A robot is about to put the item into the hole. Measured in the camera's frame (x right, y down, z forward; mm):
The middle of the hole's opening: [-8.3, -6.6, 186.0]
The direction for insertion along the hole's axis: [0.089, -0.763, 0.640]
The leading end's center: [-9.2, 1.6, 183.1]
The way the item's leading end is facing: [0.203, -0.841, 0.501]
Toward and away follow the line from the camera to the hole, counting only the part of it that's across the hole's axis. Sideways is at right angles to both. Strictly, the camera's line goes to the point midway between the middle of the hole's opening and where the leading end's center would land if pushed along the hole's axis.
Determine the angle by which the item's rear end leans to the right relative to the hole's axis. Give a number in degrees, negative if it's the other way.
-5
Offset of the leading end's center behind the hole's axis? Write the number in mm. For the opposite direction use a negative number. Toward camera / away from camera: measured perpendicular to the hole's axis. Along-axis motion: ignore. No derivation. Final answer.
3.0
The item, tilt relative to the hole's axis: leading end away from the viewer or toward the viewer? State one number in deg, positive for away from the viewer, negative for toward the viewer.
-10
